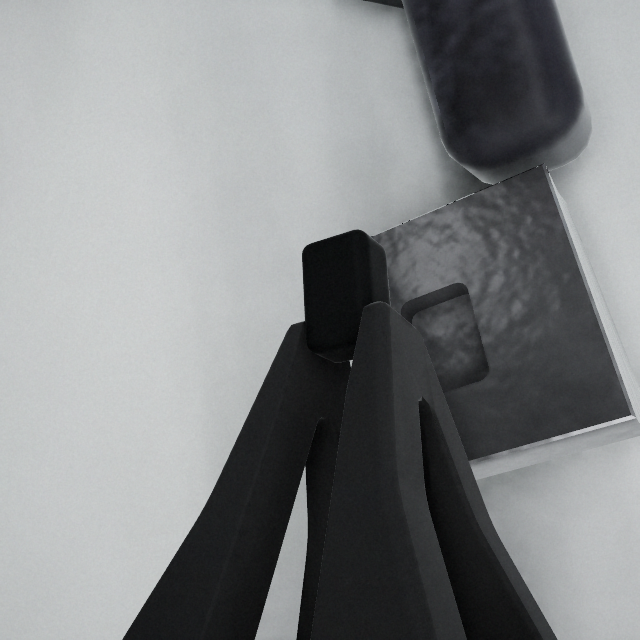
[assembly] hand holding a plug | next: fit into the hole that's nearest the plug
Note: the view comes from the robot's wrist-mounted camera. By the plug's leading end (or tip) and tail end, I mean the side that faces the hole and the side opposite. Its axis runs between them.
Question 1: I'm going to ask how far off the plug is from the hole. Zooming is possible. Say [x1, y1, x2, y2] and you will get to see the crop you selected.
[270, 170, 550, 450]
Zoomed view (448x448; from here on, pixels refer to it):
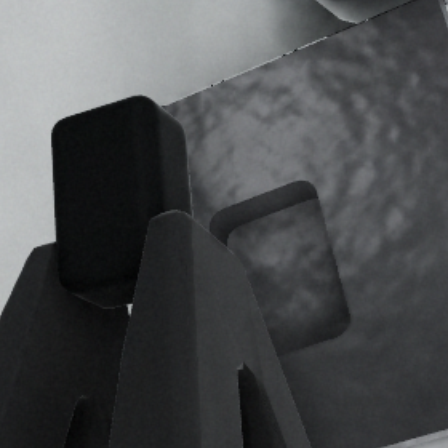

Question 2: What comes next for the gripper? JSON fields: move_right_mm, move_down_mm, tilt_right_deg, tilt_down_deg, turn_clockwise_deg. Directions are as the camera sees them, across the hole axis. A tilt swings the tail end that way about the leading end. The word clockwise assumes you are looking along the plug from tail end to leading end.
{"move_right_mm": 3.7, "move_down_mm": -4.0, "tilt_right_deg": 2, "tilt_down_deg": -4, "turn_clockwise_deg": -8}
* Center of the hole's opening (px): [276, 270]
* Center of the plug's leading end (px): [146, 217]
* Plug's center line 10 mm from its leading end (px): [98, 188]
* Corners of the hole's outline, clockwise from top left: [205, 214], [312, 174], [354, 331], [239, 368]
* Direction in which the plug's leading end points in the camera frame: [0.51, 0.28, 0.82]
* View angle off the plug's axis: 33°

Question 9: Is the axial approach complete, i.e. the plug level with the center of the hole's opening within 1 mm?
No
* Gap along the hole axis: 29.7 mm
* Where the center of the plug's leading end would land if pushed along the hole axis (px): [250, 305]
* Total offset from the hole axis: 5.5 mm
